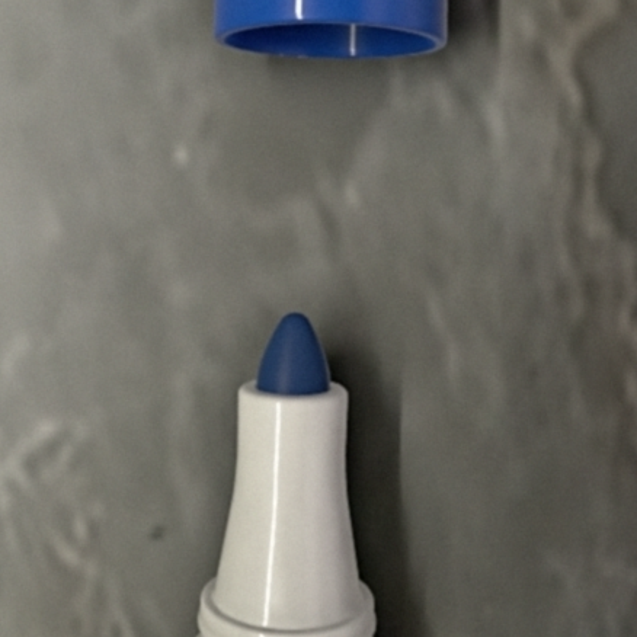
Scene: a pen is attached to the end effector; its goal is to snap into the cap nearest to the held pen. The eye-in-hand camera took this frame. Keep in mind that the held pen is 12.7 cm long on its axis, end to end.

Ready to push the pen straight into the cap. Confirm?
Yes. It's lined up and straight, so push it straight in.
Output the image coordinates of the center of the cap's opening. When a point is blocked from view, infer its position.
(330, 42)
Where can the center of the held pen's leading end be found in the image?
(295, 311)
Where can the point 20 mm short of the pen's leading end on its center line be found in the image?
(287, 603)
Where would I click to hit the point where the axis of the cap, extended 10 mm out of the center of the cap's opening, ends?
(326, 201)
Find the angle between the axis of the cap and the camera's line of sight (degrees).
81°
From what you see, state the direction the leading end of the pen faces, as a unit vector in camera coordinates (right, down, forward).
[0.04, -0.95, -0.31]
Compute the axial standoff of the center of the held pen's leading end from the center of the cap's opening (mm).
16.9 mm
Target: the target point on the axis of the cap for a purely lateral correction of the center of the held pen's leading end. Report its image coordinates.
(324, 312)
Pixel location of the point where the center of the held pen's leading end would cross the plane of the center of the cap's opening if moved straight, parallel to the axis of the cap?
(300, 41)
